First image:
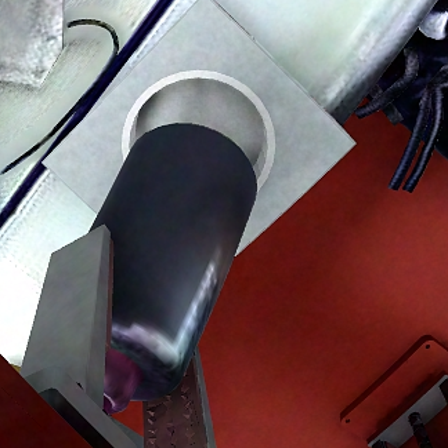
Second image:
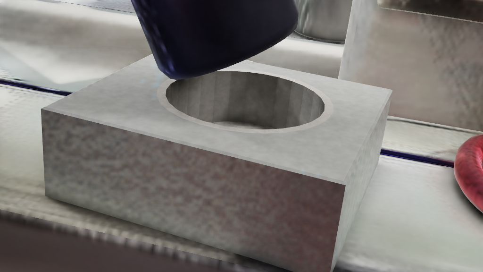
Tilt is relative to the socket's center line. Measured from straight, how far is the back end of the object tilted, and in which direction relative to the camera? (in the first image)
24.3°, away from the camera
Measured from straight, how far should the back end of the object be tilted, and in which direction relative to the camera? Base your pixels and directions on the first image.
24.3°, toward the camera
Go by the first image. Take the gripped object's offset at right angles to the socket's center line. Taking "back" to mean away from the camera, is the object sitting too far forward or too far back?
too far back
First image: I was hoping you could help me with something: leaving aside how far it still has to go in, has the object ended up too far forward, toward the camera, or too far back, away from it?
back
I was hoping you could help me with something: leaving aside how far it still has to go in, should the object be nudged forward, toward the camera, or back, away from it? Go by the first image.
forward
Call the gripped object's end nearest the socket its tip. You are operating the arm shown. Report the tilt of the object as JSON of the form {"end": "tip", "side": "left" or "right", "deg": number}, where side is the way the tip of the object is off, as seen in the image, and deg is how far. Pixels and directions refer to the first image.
{"end": "tip", "side": "right", "deg": 11.3}
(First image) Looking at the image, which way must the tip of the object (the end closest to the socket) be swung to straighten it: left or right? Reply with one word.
left
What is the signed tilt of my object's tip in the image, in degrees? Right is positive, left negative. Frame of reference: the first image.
11.3°
